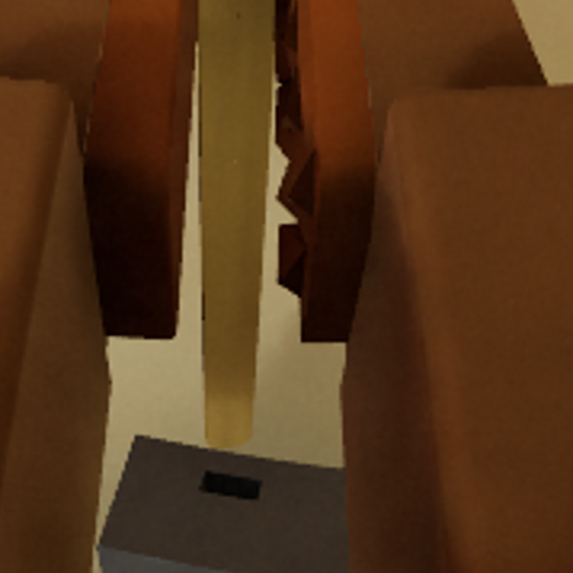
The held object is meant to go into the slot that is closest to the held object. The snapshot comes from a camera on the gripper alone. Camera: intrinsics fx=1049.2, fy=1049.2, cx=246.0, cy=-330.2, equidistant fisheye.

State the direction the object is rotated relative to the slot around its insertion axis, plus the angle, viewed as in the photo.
counterclockwise, 21°
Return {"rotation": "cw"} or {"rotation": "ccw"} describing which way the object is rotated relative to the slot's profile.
{"rotation": "ccw"}
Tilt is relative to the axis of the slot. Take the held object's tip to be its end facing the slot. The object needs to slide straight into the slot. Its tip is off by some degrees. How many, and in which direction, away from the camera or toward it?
8 degrees, away from the camera.
